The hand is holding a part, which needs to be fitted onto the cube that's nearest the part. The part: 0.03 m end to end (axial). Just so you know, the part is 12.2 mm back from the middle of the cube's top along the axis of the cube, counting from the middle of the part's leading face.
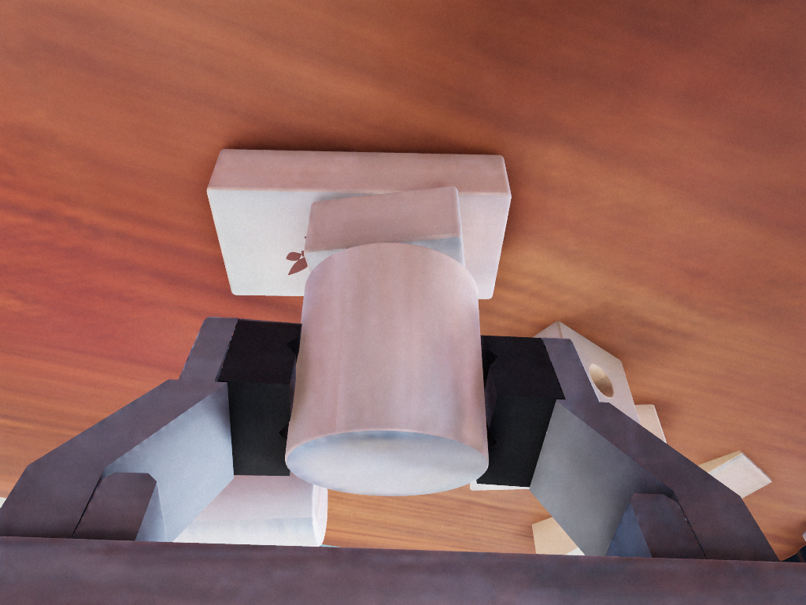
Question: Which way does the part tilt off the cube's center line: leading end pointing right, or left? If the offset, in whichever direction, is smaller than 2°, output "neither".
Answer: neither
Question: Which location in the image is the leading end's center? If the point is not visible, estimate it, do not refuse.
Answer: (391,294)
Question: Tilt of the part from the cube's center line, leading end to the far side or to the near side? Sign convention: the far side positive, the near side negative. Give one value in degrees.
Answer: -10
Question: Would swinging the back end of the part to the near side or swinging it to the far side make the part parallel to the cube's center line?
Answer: near side
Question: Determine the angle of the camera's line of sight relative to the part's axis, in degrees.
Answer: 56°
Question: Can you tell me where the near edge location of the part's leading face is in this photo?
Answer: (391,241)
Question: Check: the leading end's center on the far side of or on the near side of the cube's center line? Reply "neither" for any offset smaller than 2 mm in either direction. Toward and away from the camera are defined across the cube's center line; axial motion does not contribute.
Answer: near side
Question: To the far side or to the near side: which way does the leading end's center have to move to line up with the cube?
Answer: far side
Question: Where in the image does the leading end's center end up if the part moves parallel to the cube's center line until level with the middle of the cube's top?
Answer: (391,246)
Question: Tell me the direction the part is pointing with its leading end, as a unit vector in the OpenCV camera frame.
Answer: [0.01, -0.84, 0.55]
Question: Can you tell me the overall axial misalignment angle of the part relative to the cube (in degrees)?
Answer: 10°
